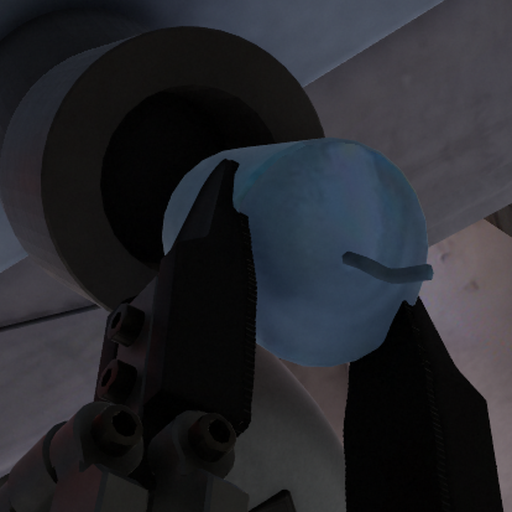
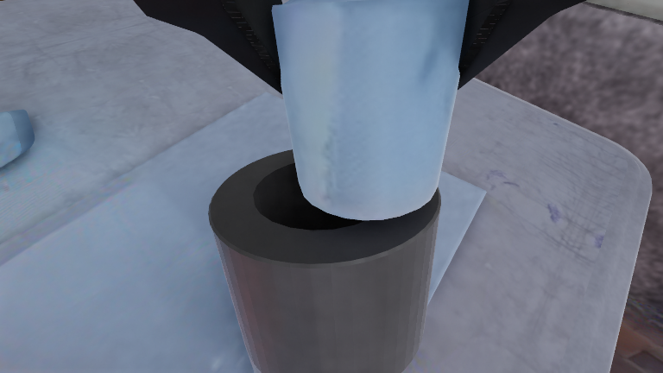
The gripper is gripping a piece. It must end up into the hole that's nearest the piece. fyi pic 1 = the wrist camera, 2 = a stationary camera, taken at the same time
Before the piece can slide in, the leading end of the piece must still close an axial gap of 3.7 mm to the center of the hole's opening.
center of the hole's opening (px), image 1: (194, 182)
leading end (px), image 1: (238, 232)
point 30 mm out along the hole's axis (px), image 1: (253, 189)
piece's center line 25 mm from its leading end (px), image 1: (291, 244)
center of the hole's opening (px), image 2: (324, 187)
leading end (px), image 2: (366, 185)
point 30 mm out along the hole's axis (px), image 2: (316, 73)
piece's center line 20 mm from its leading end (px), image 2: (367, 106)
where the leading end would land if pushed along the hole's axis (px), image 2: (366, 197)
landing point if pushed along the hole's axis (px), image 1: (231, 230)
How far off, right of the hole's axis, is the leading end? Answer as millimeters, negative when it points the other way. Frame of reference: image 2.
11.2
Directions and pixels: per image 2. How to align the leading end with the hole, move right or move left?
left
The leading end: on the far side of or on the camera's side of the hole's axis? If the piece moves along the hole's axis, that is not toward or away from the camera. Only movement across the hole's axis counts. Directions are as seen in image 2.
camera's side
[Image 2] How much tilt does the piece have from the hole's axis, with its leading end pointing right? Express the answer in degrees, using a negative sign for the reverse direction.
-0.2
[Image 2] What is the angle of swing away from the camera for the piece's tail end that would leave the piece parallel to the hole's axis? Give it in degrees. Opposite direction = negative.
0.1
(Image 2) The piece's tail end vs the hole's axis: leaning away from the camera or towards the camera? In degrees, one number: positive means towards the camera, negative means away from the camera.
0.1
